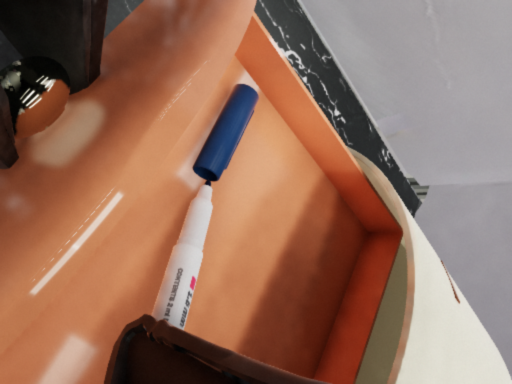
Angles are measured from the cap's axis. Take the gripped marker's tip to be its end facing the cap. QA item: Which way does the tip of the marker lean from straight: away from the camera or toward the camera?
The tip leans 21.1° away from the camera.
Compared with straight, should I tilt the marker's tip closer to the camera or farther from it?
Closer to the camera.
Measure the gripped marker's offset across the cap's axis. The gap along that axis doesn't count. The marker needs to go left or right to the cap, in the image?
Left
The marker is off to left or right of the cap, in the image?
Right
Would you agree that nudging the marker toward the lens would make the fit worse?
Yes
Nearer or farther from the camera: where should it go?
farther
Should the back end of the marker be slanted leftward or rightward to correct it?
It should be slanted leftward.
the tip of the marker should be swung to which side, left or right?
right
